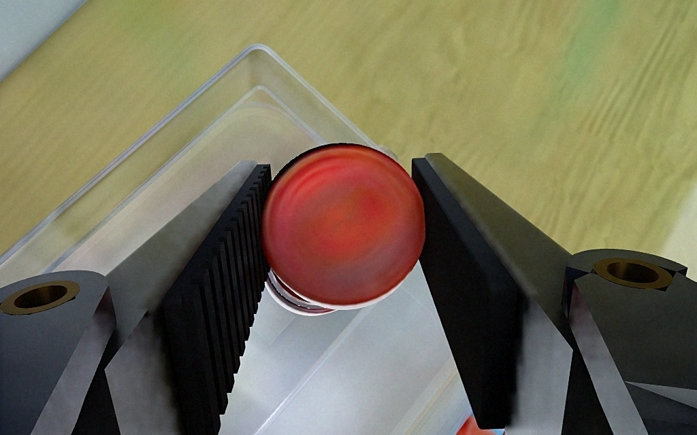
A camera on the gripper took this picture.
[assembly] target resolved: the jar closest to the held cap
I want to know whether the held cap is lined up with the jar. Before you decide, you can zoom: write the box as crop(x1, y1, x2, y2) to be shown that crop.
crop(220, 80, 500, 360)
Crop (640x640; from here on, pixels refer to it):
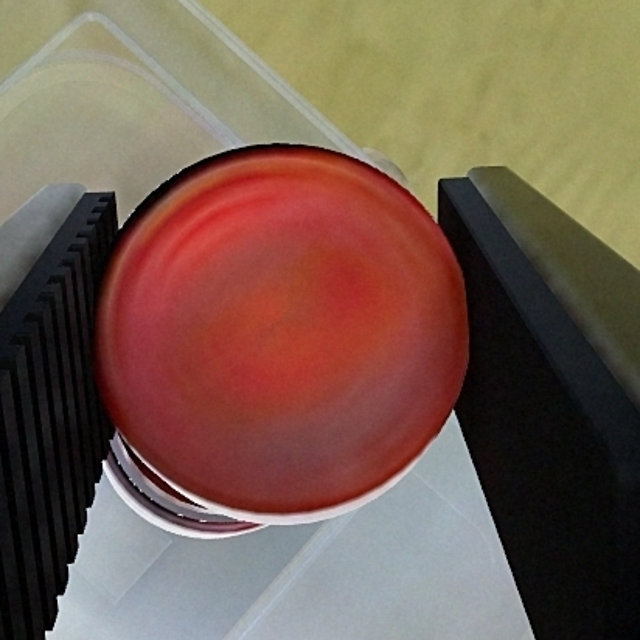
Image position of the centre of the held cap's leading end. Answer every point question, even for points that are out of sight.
[282, 347]
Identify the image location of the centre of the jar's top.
[229, 393]
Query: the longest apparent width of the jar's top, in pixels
234 px
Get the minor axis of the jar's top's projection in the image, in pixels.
226 px
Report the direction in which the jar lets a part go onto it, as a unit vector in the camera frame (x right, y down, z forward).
[-0.15, 0.22, 0.96]
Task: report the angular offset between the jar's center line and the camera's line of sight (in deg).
10°
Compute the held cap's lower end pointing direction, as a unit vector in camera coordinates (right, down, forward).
[0.01, 0.23, 0.97]
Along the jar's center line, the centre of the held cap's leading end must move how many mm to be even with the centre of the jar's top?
Hard to tell from nearly end-on: probably 25 to 39 mm. A side view would settle it.
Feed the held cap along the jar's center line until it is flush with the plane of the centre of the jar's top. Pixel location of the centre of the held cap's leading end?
[249, 391]
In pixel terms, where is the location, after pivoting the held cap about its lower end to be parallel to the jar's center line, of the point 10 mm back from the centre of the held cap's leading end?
[298, 325]
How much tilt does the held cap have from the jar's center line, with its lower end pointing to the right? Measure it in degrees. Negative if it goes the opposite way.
10
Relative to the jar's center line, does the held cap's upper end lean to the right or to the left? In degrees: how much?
left, 10°
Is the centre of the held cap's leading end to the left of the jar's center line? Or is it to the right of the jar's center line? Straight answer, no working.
right
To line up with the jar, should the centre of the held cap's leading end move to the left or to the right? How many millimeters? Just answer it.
left, 2.5 mm
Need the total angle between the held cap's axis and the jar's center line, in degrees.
10°
